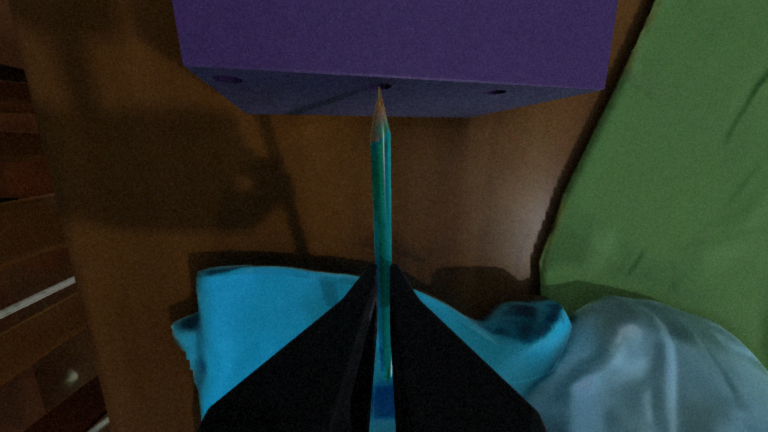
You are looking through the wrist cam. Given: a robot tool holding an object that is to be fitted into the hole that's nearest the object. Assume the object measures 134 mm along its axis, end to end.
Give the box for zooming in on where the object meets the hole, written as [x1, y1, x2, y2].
[320, 60, 450, 190]
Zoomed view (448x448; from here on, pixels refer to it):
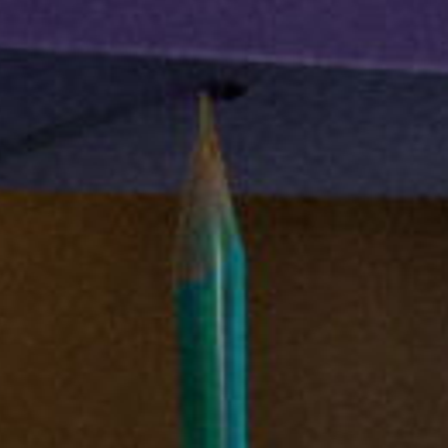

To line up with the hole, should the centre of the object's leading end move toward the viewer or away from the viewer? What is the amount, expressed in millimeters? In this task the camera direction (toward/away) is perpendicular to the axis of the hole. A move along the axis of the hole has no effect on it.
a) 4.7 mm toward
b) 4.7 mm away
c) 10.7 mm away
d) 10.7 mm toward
b

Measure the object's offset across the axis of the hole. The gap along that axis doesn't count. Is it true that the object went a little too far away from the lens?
No

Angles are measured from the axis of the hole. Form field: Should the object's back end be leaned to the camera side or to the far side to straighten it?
The back end should be leaned 14° to the camera side.

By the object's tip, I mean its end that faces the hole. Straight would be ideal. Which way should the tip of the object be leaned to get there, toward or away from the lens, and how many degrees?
Away from the lens, 14°

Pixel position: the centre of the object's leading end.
(203, 91)

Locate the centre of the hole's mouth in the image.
(207, 92)

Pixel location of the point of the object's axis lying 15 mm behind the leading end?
(208, 271)

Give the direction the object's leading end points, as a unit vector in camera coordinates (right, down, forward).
[-0.02, -0.89, -0.46]

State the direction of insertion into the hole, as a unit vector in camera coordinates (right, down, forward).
[-0.02, -0.97, -0.23]

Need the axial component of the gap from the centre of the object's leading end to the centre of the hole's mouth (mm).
0.9

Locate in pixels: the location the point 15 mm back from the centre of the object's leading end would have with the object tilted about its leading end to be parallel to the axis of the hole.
(207, 274)

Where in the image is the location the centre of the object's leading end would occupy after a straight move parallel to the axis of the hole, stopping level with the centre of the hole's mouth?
(203, 80)

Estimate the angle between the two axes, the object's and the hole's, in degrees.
14
